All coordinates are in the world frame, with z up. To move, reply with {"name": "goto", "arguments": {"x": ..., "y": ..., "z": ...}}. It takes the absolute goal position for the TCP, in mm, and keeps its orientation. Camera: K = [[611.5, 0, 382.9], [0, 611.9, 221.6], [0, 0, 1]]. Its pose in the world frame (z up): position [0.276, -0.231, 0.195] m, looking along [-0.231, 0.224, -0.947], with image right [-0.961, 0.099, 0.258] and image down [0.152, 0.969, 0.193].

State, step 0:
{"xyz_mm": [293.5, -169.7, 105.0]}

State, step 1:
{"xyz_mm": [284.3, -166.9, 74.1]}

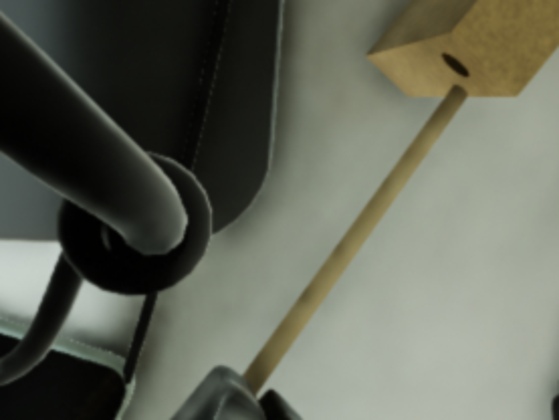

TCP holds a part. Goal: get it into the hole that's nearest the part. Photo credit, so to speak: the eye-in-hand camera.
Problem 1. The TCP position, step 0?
[293.5, -169.7, 105.0]
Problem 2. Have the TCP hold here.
{"name": "goto", "arguments": {"x": 284.3, "y": -166.9, "z": 74.1}}
